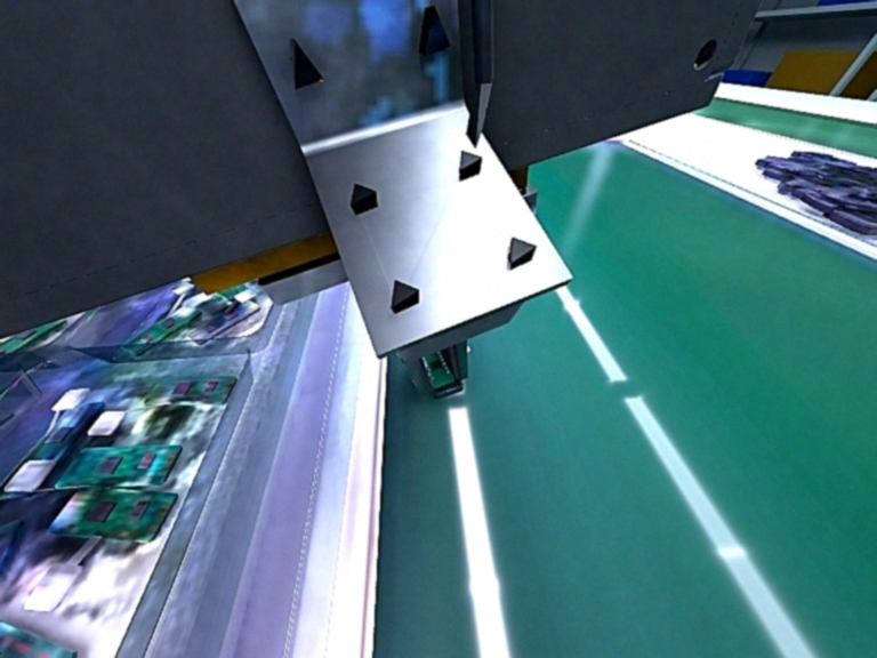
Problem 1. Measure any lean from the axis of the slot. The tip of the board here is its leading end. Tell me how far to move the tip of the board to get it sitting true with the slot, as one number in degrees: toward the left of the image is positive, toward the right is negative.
12°
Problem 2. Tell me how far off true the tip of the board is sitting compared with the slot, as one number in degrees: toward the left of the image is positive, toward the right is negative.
-12°
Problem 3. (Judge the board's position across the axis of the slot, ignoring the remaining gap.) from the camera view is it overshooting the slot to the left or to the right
to the left
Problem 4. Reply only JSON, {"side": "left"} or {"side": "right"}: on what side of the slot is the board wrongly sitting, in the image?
{"side": "left"}
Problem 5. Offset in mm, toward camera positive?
3.1 mm
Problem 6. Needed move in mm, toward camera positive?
-3.1 mm
